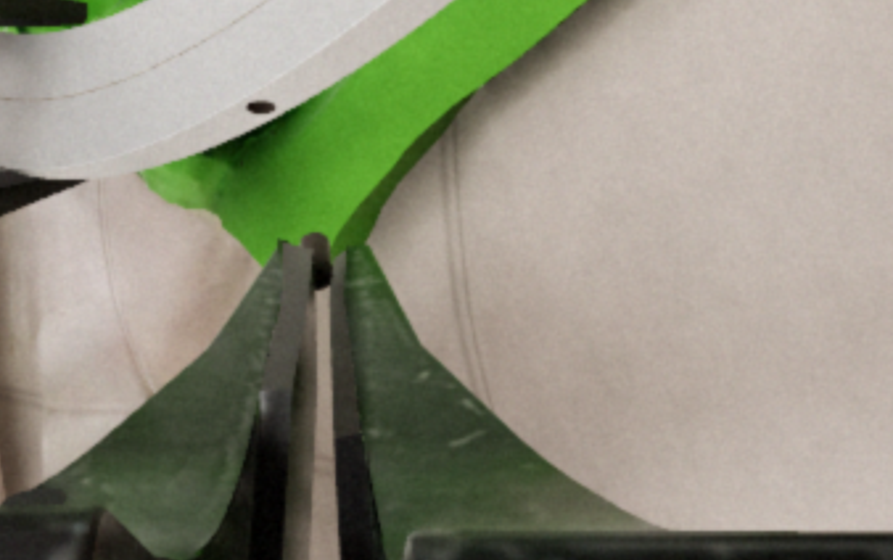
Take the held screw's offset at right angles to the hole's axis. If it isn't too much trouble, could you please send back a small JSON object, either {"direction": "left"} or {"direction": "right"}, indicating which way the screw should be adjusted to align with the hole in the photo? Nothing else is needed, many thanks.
{"direction": "left"}
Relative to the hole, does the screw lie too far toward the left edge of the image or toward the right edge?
It lies too far toward the right edge.
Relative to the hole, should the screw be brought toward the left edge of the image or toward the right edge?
It should be brought toward the left edge.
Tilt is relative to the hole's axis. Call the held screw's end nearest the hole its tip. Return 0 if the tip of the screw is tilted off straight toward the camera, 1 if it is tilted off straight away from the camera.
1
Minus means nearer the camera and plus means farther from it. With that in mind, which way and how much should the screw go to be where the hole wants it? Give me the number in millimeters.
+4 mm
